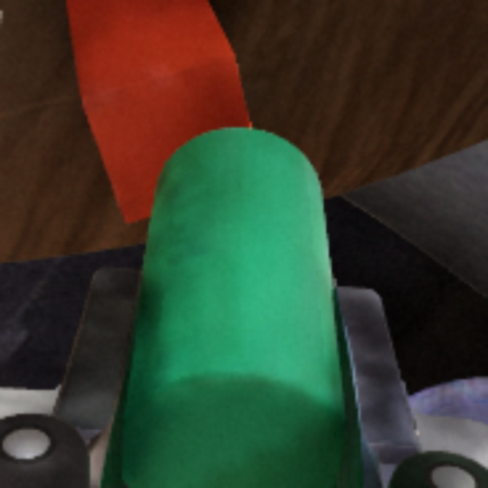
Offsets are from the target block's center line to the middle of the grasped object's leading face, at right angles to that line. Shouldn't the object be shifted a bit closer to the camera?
Yes
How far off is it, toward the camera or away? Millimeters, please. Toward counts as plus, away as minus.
-4.0 mm
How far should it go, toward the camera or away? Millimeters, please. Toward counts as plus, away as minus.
+4.0 mm
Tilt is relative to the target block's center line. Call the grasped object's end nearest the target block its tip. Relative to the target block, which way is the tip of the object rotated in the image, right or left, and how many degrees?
Right, 11 degrees
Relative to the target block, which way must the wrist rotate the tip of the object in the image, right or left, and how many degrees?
Left, 11 degrees
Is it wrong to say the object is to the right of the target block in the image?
No
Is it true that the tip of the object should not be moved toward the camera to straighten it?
No
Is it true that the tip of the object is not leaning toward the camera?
Yes
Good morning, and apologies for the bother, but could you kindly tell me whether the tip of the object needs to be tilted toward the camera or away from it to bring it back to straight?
Toward
